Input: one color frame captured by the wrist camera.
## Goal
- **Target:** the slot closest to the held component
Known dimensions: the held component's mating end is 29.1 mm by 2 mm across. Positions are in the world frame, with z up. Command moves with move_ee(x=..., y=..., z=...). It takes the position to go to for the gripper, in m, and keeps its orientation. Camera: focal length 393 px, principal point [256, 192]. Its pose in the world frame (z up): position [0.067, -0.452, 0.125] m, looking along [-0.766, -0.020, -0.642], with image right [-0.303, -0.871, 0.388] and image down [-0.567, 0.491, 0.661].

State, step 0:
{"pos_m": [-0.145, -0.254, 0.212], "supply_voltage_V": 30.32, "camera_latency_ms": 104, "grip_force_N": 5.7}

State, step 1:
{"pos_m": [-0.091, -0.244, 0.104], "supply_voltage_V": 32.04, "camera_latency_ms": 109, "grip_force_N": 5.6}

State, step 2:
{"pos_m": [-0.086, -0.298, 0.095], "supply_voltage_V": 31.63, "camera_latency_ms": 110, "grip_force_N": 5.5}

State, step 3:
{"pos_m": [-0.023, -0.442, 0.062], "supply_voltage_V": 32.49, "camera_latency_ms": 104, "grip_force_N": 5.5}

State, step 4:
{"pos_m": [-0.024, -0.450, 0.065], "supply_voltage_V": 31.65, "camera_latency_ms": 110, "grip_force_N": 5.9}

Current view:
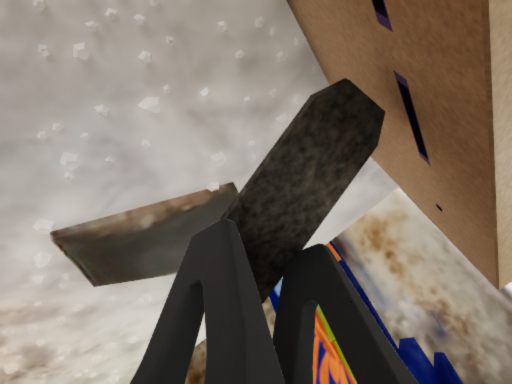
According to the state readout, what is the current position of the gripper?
[-0.024, -0.450, 0.065]
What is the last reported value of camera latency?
110 ms
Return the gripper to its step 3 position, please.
move_ee(x=-0.023, y=-0.442, z=0.062)
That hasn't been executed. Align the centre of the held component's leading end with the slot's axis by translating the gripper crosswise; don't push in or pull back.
move_ee(x=-0.034, y=-0.452, z=0.073)
